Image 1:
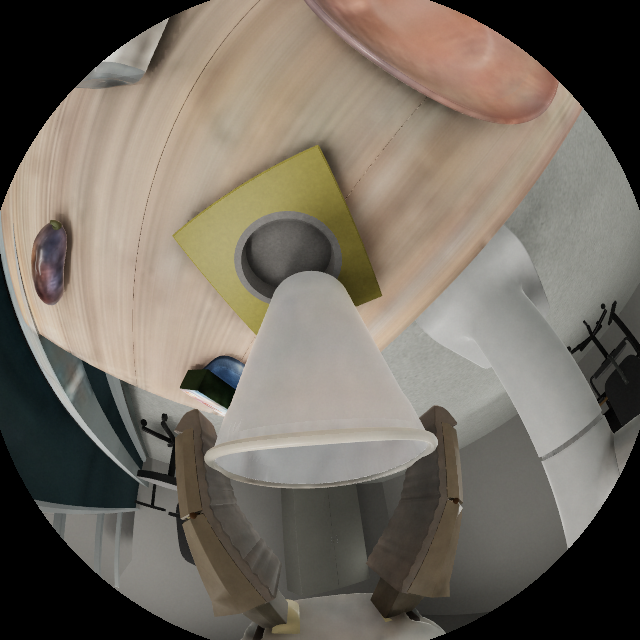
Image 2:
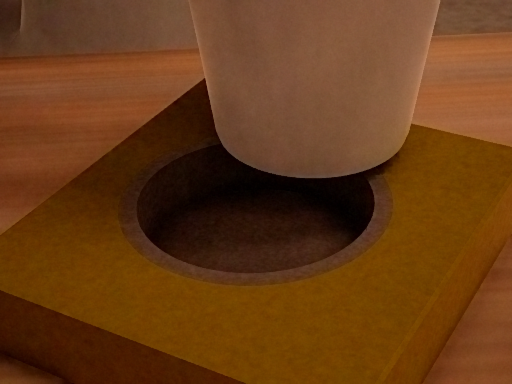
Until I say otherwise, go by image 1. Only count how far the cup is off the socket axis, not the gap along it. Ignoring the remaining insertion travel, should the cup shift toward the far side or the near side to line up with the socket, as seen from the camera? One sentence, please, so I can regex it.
It should shift toward the near side.

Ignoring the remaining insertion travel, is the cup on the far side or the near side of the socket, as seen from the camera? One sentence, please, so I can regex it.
It is on the far side.

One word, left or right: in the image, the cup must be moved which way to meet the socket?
left
